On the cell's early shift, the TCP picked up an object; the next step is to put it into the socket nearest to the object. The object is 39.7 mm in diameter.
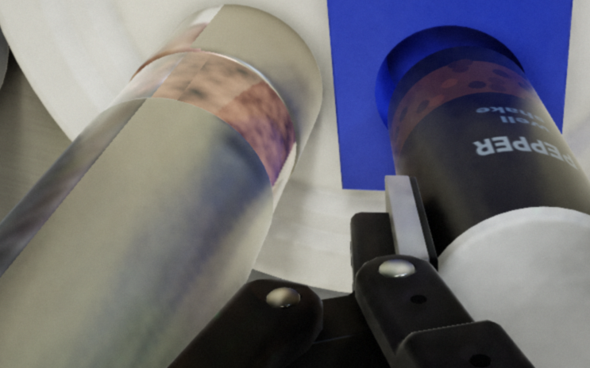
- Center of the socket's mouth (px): (450, 96)
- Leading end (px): (461, 115)
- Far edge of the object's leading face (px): (452, 180)
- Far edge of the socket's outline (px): (441, 160)
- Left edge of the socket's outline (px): (375, 86)
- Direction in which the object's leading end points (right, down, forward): [-0.03, -0.45, 0.89]
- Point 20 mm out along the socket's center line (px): (444, 133)
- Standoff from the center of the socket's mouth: 7.4 mm
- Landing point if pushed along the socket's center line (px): (462, 102)

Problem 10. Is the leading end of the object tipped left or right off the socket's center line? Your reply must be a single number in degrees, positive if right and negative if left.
-11.5

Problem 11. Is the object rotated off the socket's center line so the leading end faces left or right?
Left

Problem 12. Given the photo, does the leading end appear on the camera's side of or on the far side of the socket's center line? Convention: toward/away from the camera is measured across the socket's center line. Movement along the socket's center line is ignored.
Far side

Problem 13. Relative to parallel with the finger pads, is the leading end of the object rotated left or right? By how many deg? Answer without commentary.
Left, 0.2°

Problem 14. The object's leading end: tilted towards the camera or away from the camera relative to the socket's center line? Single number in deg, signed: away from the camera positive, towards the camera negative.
6.8
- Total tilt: 13.4°
